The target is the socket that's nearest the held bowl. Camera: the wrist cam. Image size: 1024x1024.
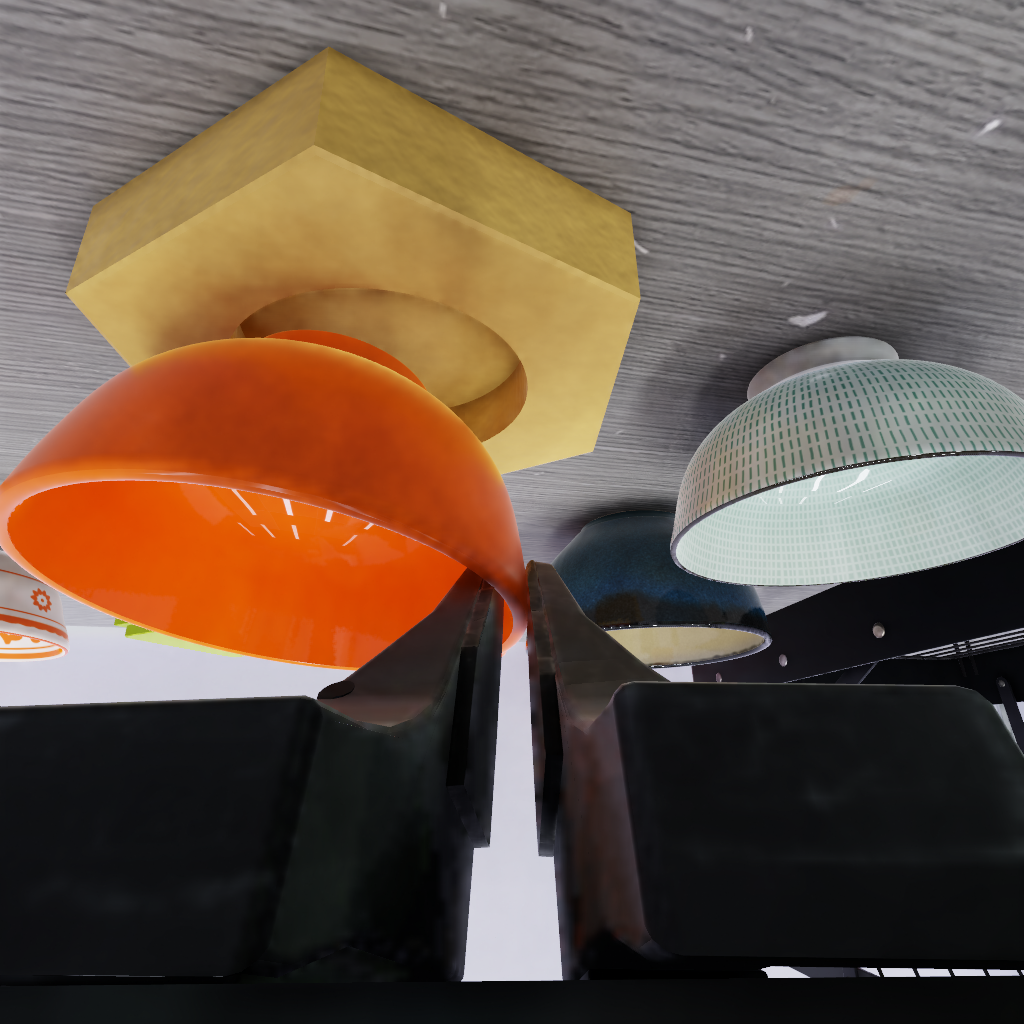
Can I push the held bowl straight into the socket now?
No. Swing the held bowl's tail end 7° to the right and 5° away from the viewer, pivoting on its leading end. Shift the held bowl 11 mm to the right and 1 mm away from the viewer. Then guide it straight in.
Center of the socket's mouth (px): (382, 390)
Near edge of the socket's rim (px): (397, 291)
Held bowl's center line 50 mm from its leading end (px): (292, 566)
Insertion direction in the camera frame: [-0.01, -0.92, 0.38]
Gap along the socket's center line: 5 mm
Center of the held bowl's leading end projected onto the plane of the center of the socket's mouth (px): (341, 382)
